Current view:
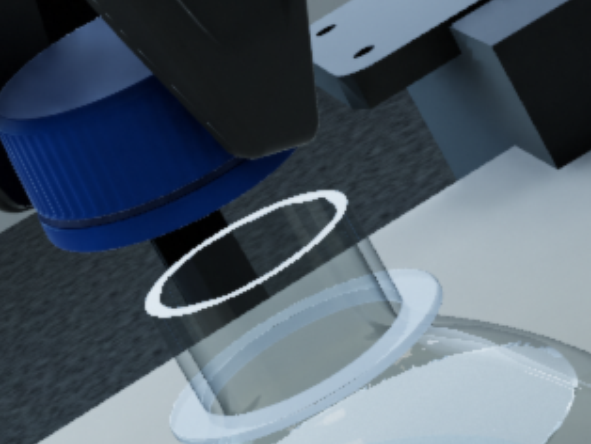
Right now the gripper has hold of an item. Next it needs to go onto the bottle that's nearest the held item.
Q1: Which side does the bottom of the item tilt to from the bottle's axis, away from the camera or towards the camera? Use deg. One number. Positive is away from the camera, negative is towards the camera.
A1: +5
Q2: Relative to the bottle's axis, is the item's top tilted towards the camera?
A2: Yes
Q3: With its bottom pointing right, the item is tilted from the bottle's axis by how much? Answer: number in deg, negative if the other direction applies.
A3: -3
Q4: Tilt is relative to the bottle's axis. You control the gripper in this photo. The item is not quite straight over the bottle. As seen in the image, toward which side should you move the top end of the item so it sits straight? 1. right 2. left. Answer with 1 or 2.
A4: 2
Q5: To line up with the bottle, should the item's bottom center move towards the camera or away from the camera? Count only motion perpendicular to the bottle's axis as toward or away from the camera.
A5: Towards
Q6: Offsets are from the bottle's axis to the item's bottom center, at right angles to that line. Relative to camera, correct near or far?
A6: Near
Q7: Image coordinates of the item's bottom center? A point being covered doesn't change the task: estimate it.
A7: (179, 174)
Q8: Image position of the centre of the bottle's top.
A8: (245, 252)
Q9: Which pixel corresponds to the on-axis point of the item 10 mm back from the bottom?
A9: (138, 92)
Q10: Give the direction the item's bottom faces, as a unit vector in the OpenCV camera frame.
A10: [0.44, 0.84, 0.33]
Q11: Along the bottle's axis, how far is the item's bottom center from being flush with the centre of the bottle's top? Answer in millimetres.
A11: 10 mm
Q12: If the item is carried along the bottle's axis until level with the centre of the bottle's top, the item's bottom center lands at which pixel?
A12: (226, 256)
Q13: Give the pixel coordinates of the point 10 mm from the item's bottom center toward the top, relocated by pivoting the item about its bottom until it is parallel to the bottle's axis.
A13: (132, 93)
